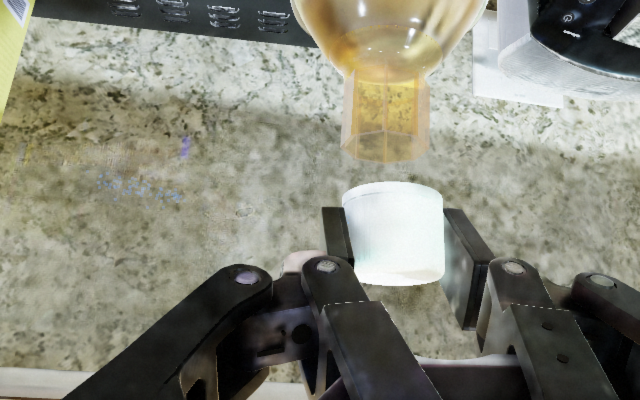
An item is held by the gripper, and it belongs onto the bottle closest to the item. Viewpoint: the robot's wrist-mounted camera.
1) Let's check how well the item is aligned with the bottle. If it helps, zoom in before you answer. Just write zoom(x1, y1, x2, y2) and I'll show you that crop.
zoom(280, 60, 520, 300)
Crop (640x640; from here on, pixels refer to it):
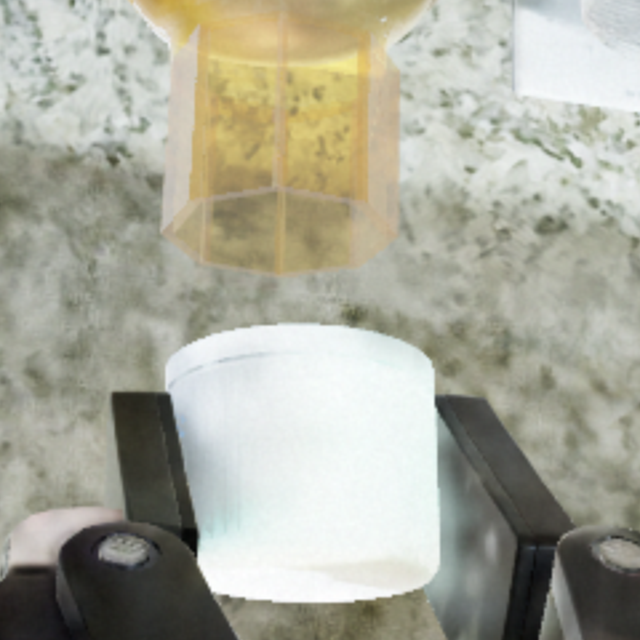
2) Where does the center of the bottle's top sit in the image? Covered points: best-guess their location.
(277, 236)
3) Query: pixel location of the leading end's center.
(297, 373)
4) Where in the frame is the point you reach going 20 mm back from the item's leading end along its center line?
(295, 535)
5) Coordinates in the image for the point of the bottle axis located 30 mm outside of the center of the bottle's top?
(271, 493)
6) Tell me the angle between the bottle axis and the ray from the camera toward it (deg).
67 deg
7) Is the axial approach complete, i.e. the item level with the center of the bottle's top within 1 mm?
No
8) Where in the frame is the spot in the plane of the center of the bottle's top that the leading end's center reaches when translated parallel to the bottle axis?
(299, 274)
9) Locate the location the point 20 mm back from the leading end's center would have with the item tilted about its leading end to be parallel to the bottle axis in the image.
(293, 538)
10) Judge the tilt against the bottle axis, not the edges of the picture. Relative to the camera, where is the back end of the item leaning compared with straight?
Toward the camera
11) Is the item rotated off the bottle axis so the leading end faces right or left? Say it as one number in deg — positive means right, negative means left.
-1
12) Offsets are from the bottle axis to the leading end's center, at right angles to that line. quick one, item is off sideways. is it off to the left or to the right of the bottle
to the right
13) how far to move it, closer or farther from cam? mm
closer, 12.0 mm
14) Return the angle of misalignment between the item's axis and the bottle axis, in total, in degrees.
4 deg
